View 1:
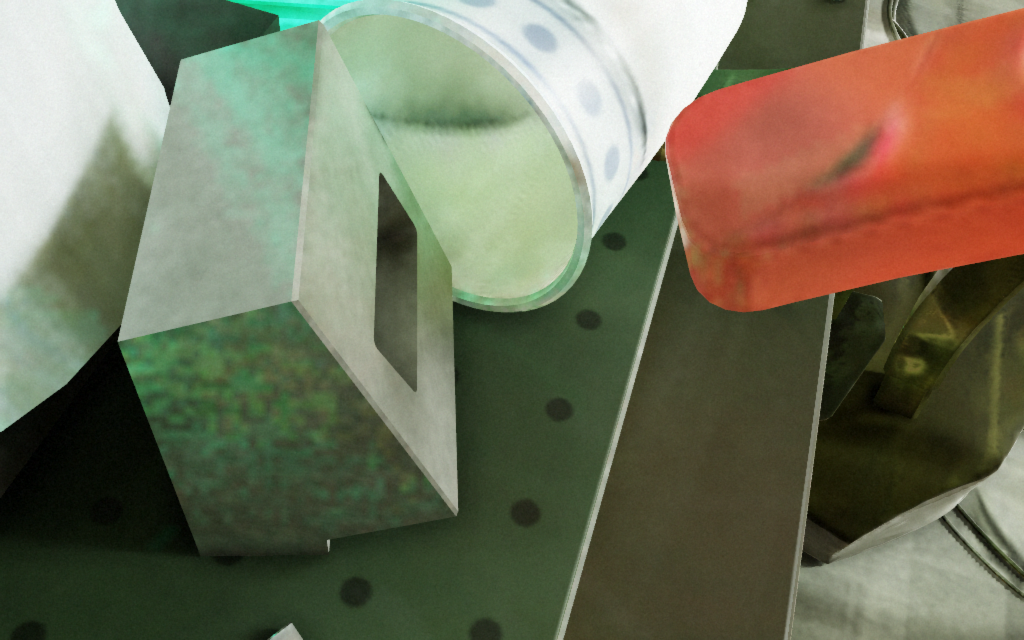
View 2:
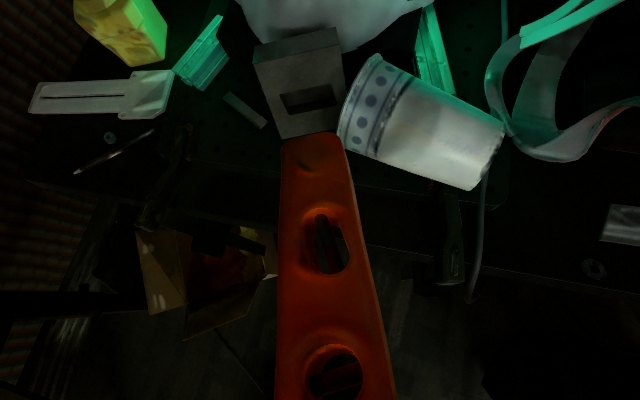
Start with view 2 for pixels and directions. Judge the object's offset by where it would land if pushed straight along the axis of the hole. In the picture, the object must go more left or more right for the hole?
More left
